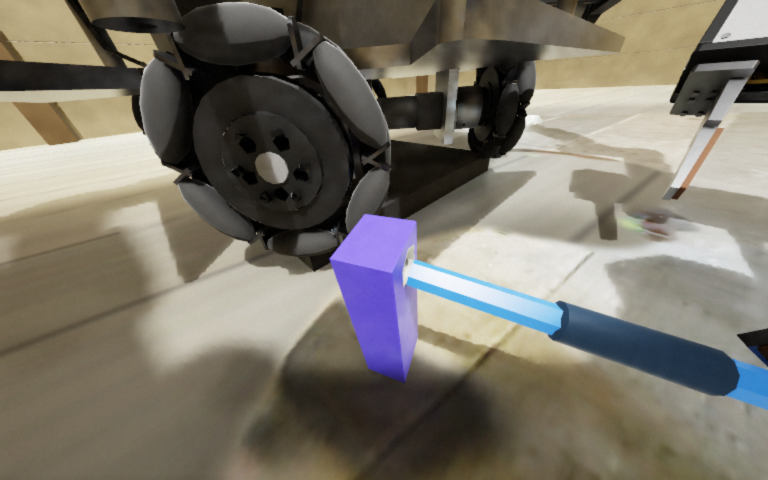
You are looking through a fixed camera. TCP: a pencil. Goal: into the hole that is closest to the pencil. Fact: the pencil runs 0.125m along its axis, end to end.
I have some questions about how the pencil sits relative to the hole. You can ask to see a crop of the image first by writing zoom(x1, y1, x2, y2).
zoom(380, 200, 520, 340)
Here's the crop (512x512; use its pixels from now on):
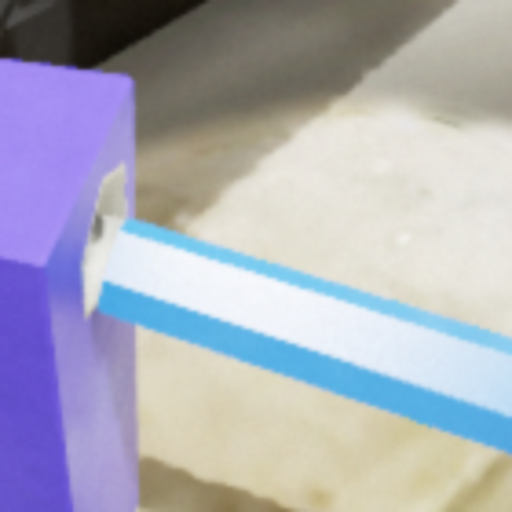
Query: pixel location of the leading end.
(112, 263)
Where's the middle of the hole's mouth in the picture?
(105, 238)
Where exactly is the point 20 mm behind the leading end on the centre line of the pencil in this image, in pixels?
(329, 334)
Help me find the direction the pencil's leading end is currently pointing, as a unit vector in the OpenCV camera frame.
[-0.93, -0.28, 0.25]
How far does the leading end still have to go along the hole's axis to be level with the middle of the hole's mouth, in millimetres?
1 mm
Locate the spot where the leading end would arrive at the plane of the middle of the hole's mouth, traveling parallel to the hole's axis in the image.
(98, 260)
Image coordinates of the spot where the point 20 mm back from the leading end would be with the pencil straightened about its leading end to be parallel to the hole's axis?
(337, 312)
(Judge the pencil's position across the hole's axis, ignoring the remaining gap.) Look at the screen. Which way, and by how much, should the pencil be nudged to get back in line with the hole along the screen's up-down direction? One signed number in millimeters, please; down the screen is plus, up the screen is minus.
-2 mm
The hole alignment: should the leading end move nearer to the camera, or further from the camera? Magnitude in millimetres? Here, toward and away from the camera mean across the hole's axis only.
1 mm further
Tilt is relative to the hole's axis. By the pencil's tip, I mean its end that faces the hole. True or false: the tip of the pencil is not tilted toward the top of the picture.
False
